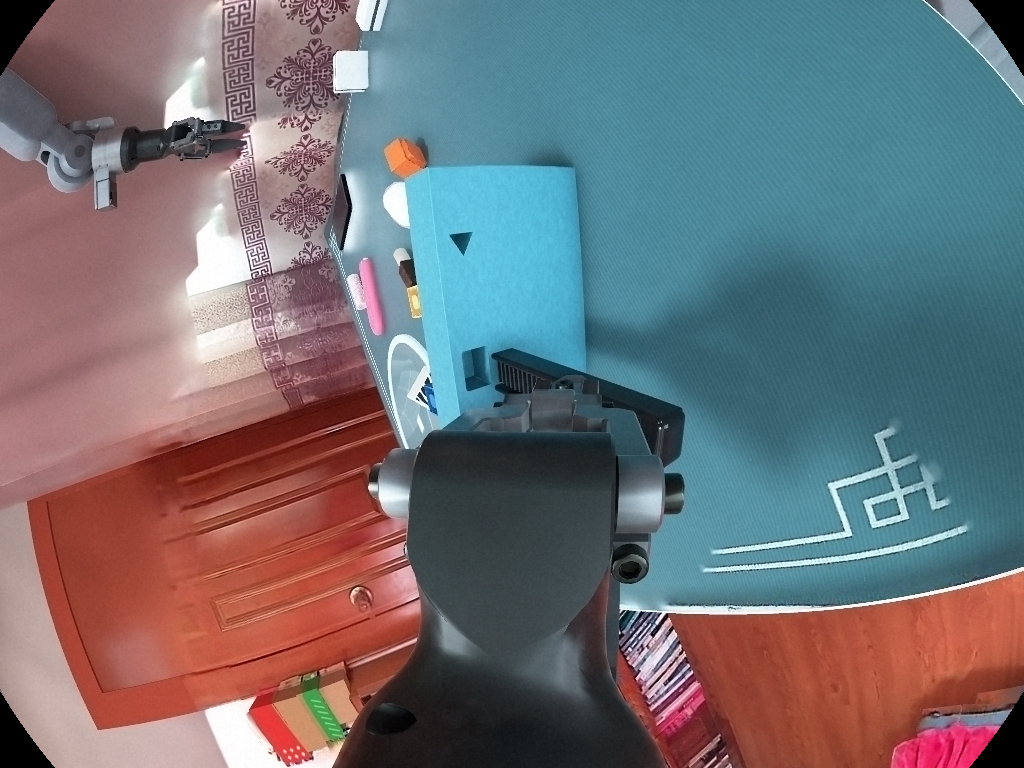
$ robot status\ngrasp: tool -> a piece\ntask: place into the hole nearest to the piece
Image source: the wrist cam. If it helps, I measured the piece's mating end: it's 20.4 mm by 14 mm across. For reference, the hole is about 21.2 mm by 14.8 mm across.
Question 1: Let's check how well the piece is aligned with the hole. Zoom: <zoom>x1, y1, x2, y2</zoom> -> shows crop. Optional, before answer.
<zoom>430, 290, 560, 420</zoom>
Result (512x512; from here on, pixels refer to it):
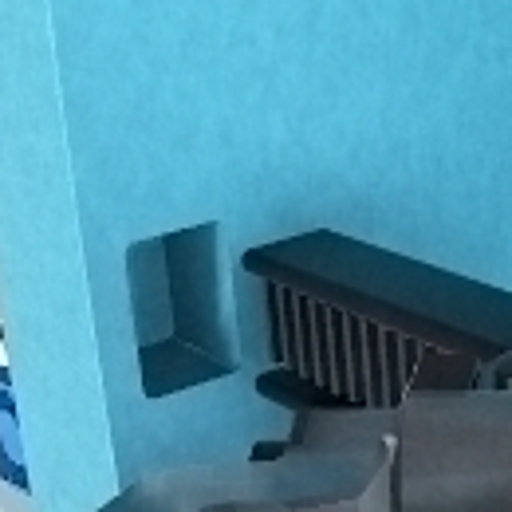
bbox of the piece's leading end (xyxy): [235, 224, 338, 396]
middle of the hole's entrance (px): (184, 309)
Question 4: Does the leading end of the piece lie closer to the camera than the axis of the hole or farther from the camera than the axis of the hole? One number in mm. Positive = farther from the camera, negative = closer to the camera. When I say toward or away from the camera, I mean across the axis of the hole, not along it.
13.8
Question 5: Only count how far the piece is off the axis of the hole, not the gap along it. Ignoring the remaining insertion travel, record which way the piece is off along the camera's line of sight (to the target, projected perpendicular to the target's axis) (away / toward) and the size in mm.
Away, 13.8 mm
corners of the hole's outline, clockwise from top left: (123, 245), (225, 217), (242, 370), (144, 402)
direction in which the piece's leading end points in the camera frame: [-0.57, -0.26, 0.78]
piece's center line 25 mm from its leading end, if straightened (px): (401, 358)
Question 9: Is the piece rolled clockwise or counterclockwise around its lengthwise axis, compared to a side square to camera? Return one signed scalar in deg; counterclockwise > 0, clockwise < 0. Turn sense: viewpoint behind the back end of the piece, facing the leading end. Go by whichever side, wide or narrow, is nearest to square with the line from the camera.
34
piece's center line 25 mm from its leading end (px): (402, 358)
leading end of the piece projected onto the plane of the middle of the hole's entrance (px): (281, 307)
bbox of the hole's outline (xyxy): [123, 217, 242, 402]
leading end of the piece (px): (288, 309)
